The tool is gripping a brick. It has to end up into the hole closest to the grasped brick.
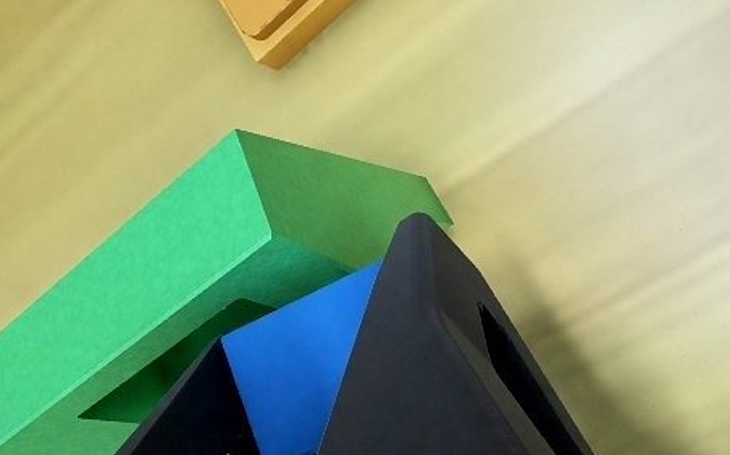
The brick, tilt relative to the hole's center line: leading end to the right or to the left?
left

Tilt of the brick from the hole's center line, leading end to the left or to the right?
left

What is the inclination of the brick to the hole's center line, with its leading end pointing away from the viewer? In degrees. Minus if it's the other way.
-8

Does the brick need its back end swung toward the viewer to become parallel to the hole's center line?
yes

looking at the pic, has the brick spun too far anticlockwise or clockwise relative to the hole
clockwise

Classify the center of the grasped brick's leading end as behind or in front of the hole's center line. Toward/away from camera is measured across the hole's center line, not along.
in front

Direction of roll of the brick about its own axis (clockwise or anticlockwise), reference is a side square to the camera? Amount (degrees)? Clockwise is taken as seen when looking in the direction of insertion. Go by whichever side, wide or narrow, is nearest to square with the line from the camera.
12° anticlockwise

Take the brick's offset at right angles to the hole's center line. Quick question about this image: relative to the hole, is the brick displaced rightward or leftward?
It's displaced rightward.

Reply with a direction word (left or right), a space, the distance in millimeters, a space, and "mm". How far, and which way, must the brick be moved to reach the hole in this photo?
left 22.2 mm

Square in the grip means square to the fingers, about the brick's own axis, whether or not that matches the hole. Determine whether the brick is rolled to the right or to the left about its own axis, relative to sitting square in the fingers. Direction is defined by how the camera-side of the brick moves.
right
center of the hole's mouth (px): (203, 370)
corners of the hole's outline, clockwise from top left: (74, 418), (239, 297), (328, 324), (176, 426)
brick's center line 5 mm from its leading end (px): (352, 332)
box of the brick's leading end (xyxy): [218, 235, 449, 354]
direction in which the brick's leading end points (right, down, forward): [-0.37, -0.89, 0.26]
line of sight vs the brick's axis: 71°
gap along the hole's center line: 3.0 mm
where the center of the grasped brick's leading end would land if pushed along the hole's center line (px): (333, 283)
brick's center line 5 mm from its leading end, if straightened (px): (351, 330)
